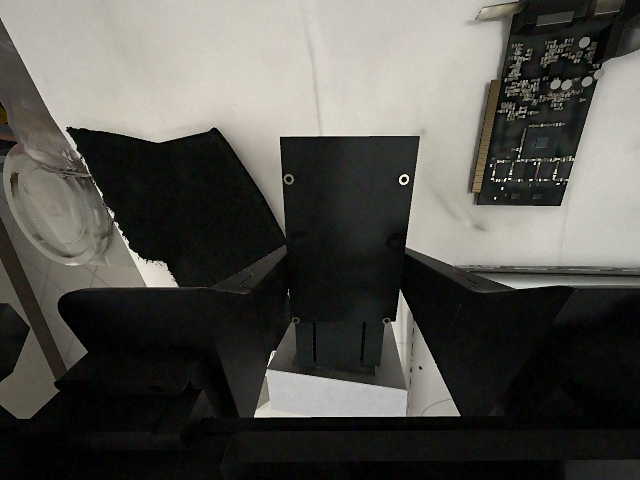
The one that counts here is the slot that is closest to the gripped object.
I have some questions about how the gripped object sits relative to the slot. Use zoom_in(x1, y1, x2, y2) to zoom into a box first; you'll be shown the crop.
zoom_in(160, 100, 500, 440)
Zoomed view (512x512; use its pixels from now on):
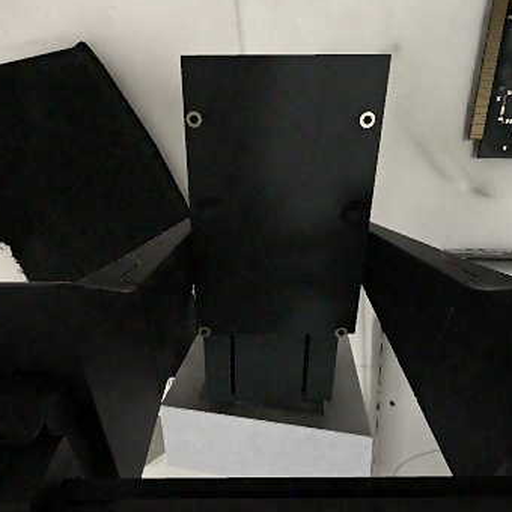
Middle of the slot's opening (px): (263, 386)
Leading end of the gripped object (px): (267, 382)
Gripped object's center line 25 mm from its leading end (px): (268, 339)
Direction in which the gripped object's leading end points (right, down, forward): [0.01, 0.95, 0.30]
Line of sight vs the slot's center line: 46°
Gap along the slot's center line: 2.4 mm
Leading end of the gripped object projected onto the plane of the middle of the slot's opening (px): (267, 386)

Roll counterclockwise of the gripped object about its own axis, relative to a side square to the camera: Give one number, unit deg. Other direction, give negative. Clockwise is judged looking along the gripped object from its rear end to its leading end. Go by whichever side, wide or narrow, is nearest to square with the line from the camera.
7

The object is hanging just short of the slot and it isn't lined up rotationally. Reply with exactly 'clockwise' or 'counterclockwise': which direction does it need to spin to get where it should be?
clockwise

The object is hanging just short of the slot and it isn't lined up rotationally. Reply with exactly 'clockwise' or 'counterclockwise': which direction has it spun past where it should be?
counterclockwise

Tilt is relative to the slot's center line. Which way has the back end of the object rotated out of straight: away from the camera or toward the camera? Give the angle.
Toward the camera, 4°

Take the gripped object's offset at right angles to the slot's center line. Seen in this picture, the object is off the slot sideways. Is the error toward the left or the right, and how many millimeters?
Toward the right, 2.0 mm

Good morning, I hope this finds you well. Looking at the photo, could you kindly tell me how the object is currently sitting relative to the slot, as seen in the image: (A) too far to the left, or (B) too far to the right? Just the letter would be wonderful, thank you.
B
